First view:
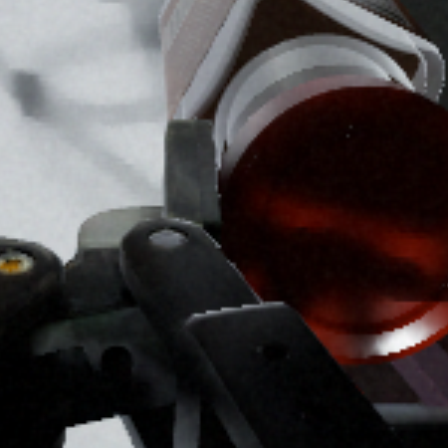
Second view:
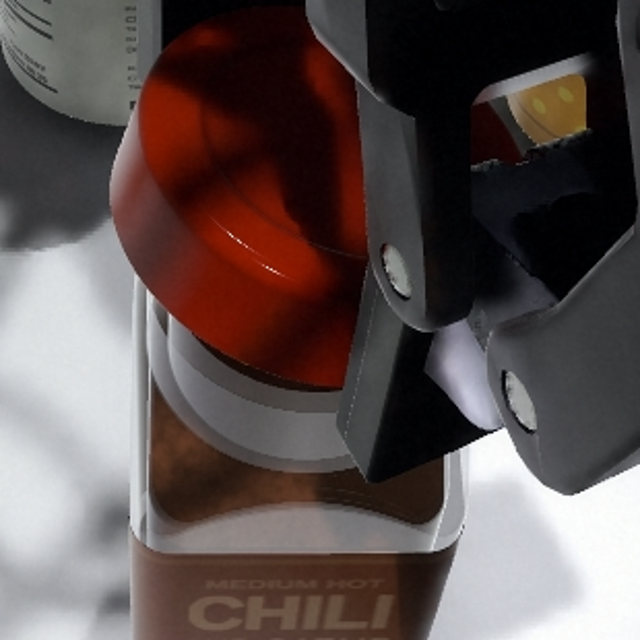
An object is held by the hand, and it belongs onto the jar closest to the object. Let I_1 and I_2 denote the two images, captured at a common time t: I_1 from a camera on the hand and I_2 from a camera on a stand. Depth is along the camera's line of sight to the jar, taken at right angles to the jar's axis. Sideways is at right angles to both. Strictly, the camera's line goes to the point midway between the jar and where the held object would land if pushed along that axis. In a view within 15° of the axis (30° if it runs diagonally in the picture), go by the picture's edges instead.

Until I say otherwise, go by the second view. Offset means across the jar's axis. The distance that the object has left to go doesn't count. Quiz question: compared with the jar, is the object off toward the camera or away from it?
Toward it

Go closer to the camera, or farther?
Farther.

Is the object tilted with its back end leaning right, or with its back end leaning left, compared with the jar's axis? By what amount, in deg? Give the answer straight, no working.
13° right

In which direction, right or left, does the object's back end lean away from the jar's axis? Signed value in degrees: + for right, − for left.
13
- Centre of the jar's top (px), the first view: [330, 168]
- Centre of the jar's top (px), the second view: [312, 269]
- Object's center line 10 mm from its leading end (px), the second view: [335, 167]

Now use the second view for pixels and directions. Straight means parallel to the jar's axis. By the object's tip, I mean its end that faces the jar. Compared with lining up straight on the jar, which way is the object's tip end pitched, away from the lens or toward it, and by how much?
Toward the lens, 9°

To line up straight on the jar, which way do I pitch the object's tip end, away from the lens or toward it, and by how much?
Away from the lens, 9°
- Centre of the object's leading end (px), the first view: [345, 209]
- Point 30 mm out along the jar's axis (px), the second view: [333, 107]
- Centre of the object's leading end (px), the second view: [306, 228]
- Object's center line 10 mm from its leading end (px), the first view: [358, 224]
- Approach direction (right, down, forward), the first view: [-0.04, -0.44, 0.90]
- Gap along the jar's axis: 11 mm
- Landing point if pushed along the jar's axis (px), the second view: [300, 280]

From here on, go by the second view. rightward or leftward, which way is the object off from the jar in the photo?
leftward

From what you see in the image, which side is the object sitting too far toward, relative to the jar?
The left
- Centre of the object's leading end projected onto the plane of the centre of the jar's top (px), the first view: [334, 179]

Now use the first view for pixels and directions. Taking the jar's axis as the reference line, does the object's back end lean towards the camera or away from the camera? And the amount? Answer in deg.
14° towards

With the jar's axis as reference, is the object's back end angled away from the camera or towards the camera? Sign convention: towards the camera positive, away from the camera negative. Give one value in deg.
14
